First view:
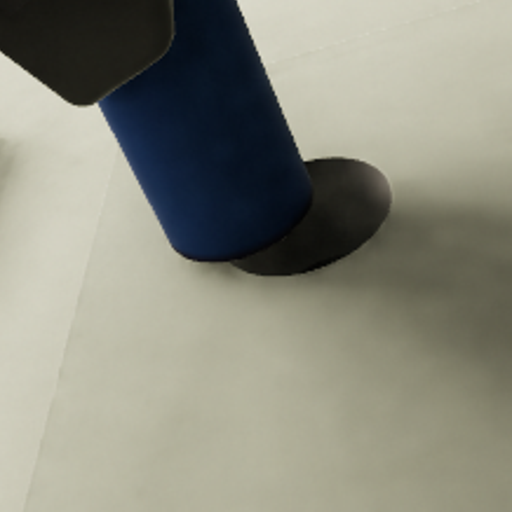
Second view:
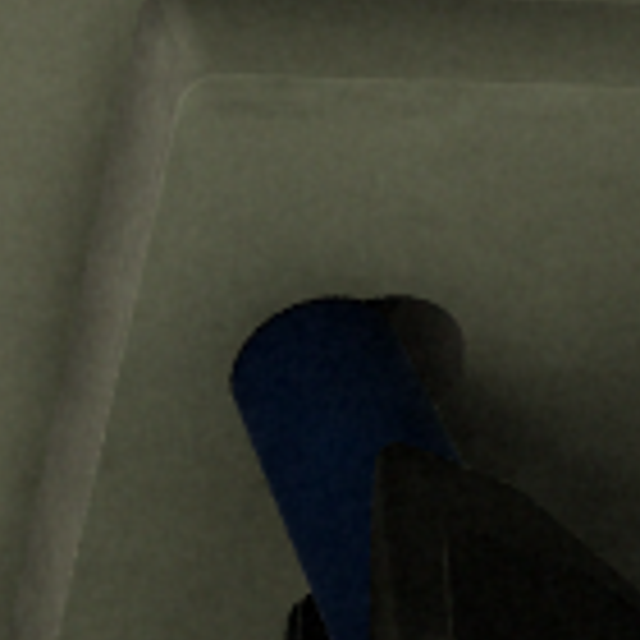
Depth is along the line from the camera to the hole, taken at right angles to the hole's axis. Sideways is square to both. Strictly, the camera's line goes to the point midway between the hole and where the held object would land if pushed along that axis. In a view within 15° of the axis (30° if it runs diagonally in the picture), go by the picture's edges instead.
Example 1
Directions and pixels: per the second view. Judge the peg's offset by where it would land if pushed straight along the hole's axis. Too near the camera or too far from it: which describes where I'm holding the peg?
Too near the camera.
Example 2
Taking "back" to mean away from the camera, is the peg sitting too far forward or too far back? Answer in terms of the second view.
too far forward
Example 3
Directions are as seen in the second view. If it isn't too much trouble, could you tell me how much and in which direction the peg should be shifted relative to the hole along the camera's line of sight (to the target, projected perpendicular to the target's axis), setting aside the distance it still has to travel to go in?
4.8 mm away from the camera
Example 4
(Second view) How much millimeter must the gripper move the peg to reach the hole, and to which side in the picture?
4.6 mm to the right
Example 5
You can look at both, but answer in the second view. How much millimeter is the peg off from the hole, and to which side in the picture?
4.6 mm to the left
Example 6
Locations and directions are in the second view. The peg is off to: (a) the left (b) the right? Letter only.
a
